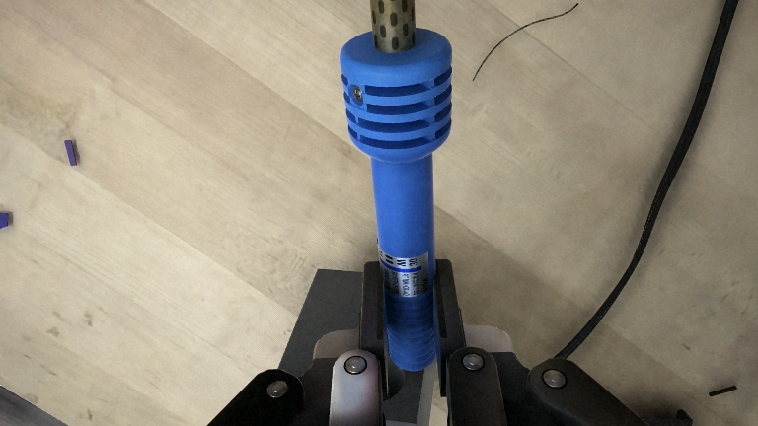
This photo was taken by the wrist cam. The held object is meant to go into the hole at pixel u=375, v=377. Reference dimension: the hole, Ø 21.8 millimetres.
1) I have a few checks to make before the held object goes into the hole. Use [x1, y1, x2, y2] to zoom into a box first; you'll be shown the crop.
[330, 206, 550, 426]
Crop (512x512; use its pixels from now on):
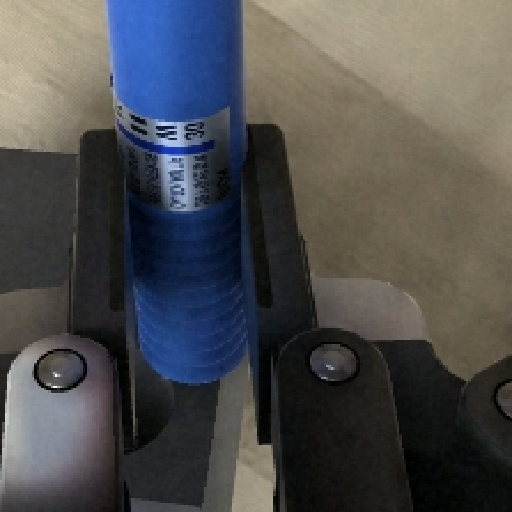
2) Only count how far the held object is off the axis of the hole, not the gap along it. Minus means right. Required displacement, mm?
14 mm
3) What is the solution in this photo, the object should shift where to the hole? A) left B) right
A
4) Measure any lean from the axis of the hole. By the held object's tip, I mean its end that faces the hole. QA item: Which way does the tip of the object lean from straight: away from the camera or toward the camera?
The tip leans 2° away from the camera.
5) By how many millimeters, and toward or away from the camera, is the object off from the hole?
2 mm toward the camera.
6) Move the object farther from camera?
Yes
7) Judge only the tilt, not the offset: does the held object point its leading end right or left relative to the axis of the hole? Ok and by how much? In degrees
1° right
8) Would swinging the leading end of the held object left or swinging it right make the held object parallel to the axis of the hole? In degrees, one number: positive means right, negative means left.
-1
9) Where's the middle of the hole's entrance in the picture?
(106, 398)
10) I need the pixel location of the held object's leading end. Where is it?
(194, 338)
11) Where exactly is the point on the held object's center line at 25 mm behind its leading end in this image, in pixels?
(187, 227)
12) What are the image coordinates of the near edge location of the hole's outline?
(109, 457)
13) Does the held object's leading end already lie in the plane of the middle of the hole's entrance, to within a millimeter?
No
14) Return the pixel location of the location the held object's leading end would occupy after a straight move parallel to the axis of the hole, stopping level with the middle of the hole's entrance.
(197, 403)
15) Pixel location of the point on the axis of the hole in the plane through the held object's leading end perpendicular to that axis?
(99, 334)
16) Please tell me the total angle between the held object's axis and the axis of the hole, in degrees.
2
